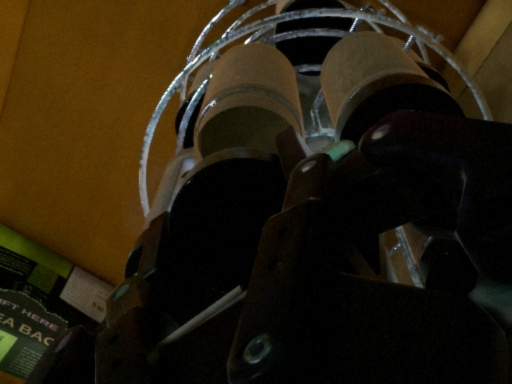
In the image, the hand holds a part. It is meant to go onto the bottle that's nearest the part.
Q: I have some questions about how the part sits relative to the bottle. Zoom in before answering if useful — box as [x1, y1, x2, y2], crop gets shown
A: [80, 10, 390, 320]
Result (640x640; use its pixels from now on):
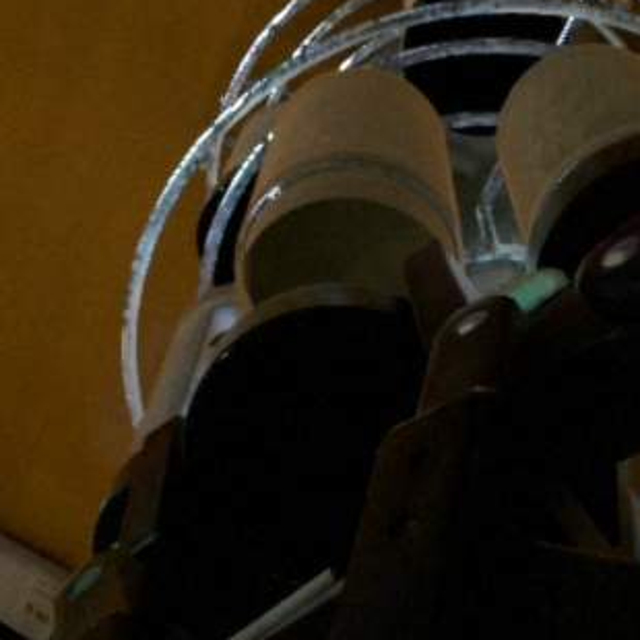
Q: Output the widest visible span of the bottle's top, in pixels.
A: 203 px
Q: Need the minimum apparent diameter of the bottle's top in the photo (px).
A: 186 px
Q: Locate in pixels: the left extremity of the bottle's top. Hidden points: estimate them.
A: (247, 270)
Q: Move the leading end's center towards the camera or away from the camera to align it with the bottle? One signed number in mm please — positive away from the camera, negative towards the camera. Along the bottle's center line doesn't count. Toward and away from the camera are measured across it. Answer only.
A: -7.8
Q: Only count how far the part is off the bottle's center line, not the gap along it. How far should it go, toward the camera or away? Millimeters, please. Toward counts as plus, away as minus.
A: +7.8 mm
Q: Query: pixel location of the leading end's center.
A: (339, 423)
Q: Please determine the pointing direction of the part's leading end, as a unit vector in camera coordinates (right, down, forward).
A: [0.00, -0.34, 0.94]
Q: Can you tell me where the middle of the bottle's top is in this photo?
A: (349, 279)
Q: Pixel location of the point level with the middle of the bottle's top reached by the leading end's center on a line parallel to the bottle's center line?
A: (347, 317)
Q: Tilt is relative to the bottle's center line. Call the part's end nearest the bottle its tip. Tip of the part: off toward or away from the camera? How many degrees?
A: Away, 8.2°
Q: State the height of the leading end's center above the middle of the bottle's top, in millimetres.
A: 38.5 mm
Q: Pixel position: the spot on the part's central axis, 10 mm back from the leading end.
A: (337, 450)
